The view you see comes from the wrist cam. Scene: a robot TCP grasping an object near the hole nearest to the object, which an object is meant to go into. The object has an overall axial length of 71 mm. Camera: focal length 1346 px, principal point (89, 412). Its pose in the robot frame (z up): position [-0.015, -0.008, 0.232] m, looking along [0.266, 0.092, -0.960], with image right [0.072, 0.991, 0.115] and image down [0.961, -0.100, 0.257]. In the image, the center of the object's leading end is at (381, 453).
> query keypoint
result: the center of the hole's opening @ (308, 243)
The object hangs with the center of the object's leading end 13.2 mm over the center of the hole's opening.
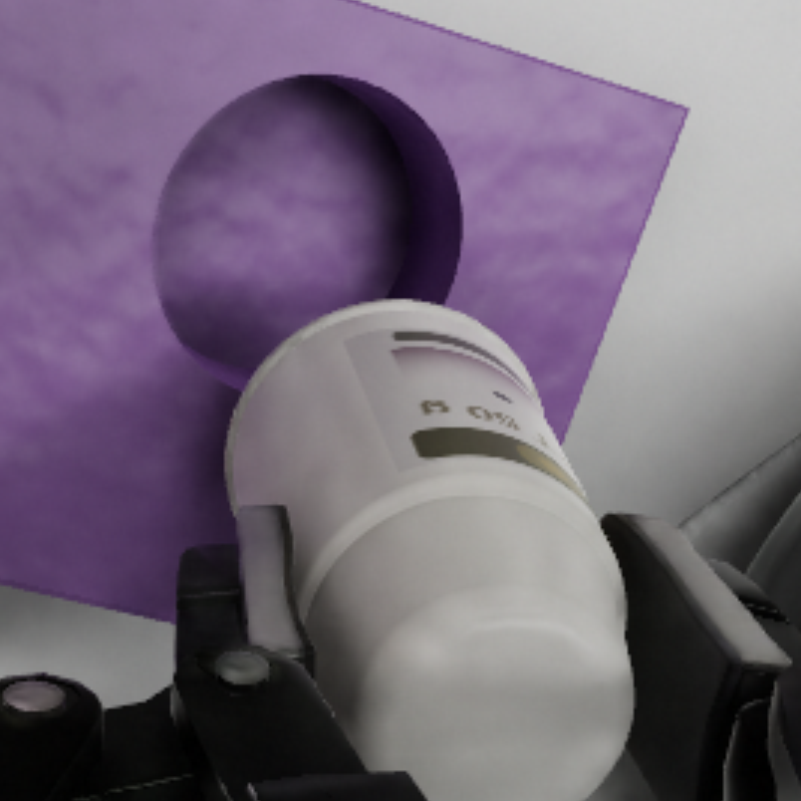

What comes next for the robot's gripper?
Swing the object's back end 10 deg right and 5 deg up in the image, pivoting on its leading end. Move the object 8.4 mm left and 28.9 mm up in the image. Then slide it straight in.
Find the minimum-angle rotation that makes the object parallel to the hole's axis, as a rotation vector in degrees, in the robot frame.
[-10, -5, 0]
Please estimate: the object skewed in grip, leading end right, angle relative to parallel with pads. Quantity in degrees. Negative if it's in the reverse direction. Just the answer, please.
0
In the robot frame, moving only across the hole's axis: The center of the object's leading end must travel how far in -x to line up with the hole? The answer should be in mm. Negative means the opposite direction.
+29.4
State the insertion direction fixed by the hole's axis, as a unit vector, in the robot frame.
[0.00, 0.00, -1.00]
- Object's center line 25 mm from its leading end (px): (410, 527)
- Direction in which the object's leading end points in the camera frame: [0.06, -0.35, 0.94]
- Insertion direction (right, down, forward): [-0.11, -0.26, 0.96]
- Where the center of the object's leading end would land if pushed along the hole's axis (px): (354, 429)
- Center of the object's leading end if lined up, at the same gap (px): (334, 256)
